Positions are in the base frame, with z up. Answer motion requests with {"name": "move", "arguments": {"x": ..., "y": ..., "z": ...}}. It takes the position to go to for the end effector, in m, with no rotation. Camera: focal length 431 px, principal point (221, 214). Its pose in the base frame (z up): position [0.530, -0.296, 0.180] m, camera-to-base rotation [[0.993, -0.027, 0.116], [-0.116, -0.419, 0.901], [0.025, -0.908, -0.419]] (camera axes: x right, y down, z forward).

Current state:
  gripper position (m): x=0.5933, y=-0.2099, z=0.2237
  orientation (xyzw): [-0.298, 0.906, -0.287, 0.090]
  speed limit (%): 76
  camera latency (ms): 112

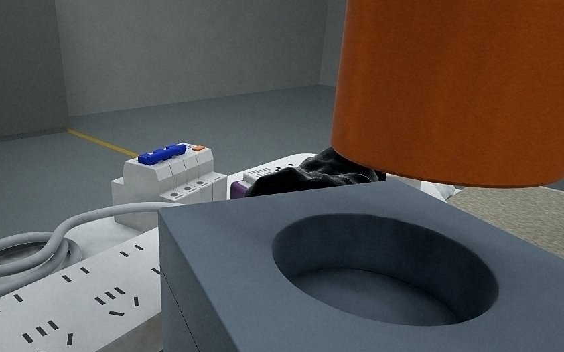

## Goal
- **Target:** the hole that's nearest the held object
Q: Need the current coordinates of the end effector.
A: x=0.5933, y=-0.2099, z=0.2237
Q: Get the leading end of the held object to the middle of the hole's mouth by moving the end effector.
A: {"name": "move", "arguments": {"x": 0.5834, "y": -0.2106, "z": 0.1970}}
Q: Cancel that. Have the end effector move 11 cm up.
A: {"name": "move", "arguments": {"x": 0.5933, "y": -0.2099, "z": 0.3337}}
